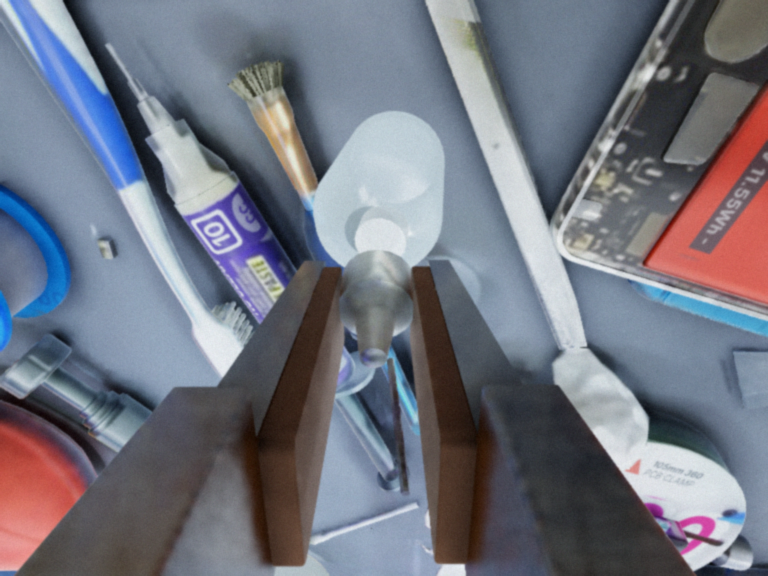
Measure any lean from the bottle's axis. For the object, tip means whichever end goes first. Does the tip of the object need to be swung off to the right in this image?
Yes.
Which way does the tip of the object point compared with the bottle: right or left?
Left
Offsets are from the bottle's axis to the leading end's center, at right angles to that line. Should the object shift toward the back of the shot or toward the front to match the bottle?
Toward the front
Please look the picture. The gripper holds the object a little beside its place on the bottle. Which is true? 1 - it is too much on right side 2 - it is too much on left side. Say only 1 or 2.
1
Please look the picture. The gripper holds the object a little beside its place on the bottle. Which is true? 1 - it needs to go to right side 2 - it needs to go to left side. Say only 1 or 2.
2
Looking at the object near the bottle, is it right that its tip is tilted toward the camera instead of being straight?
Yes
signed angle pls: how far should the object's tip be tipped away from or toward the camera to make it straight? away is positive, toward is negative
+3.1°
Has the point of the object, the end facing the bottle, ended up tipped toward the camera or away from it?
Toward the camera
